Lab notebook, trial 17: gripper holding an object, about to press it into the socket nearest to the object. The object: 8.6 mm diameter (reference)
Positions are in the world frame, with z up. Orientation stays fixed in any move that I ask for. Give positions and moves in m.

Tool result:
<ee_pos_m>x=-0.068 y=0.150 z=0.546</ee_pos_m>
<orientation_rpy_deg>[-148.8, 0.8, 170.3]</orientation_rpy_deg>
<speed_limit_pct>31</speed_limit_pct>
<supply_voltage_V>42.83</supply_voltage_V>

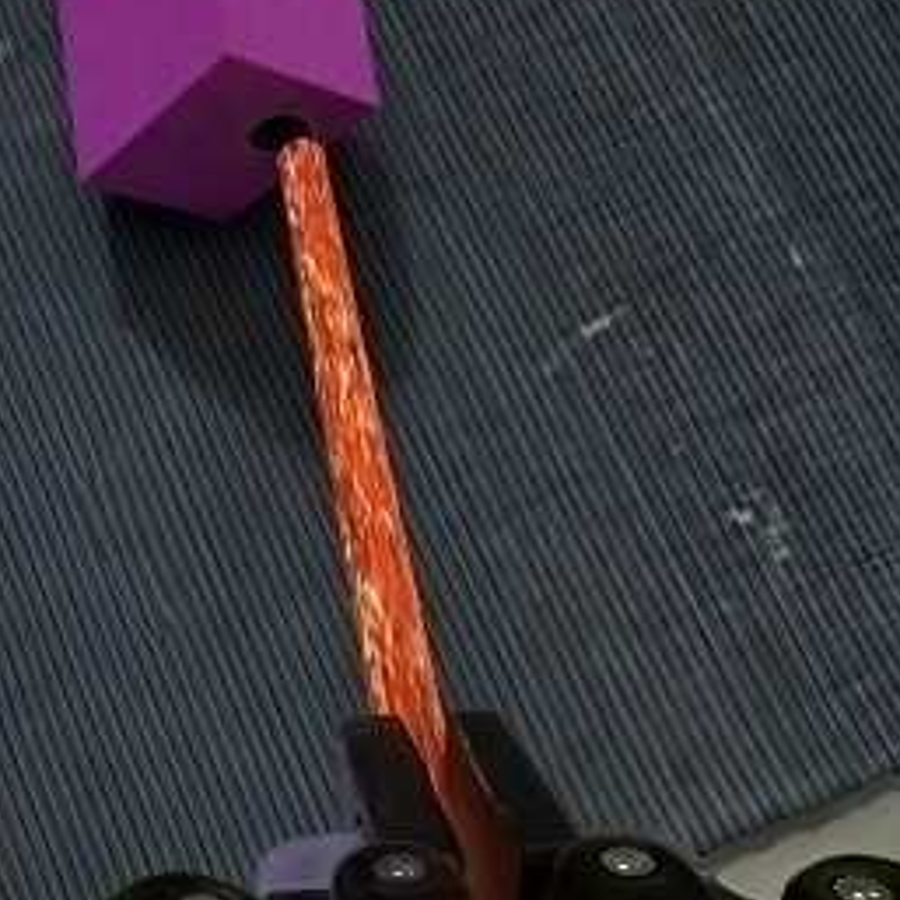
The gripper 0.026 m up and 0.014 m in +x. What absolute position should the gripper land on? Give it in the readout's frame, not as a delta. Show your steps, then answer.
Now at x=-0.068 y=0.150 z=0.546
Move by x=0.014 y=0.000 z=0.026
x: -0.068 + 0.014 = -0.054
y: 0.150 + 0.000 = 0.150
z: 0.546 + 0.026 = 0.572
Answer: x=-0.054 y=0.150 z=0.572
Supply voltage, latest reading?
42.83 V
